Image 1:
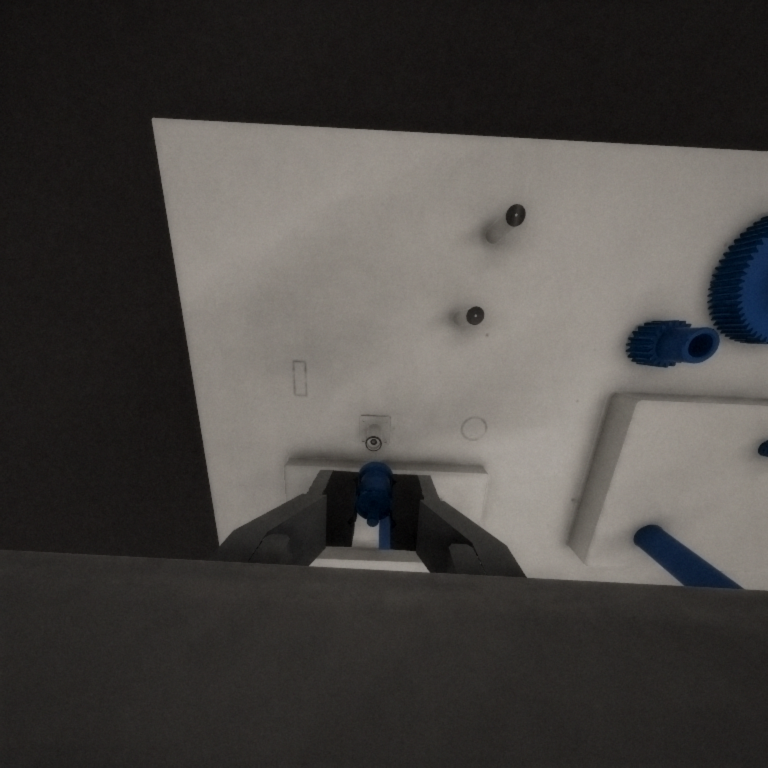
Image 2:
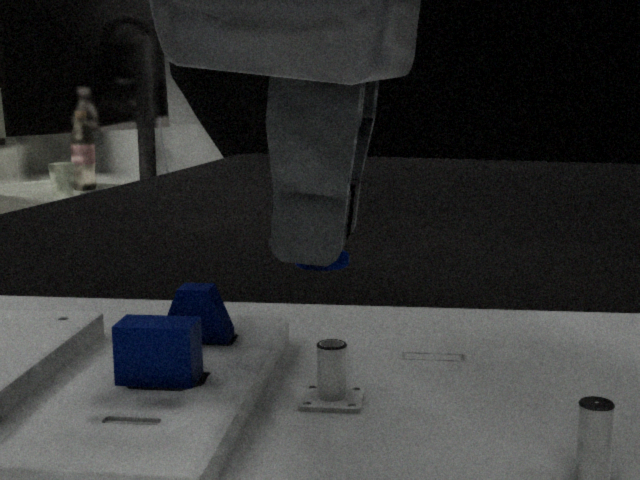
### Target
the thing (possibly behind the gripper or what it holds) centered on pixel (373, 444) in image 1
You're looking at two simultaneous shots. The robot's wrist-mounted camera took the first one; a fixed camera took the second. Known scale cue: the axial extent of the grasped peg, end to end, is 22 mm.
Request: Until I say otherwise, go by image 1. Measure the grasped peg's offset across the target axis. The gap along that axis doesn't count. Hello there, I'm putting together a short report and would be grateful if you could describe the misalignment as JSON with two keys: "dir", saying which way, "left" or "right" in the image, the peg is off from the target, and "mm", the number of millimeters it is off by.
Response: {"dir": "right", "mm": 2.1}

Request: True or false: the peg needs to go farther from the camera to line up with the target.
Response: False

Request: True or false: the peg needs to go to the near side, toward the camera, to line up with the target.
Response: True
